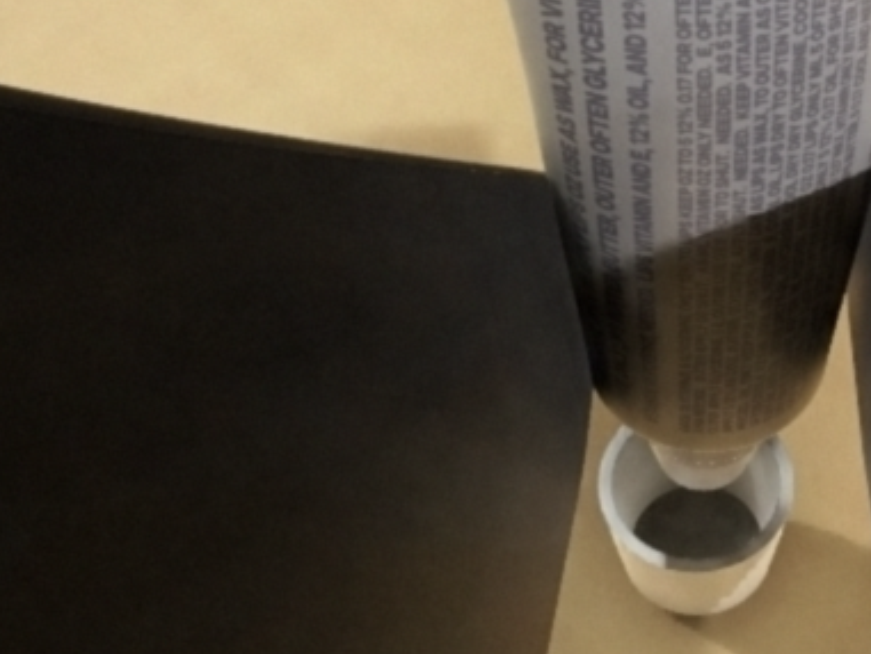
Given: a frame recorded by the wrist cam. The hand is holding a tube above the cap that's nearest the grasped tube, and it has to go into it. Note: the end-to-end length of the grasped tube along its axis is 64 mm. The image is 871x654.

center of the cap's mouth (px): (696, 481)
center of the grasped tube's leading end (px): (703, 454)
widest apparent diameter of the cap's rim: 167 px
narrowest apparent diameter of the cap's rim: 149 px
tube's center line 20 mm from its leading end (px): (709, 313)
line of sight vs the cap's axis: 20°
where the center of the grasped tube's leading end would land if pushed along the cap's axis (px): (703, 460)
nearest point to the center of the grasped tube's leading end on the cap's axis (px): (696, 476)
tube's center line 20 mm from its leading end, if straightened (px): (706, 338)

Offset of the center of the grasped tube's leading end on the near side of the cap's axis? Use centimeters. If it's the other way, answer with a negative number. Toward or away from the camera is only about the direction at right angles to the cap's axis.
-0.19

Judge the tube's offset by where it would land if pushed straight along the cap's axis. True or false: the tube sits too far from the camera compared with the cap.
True
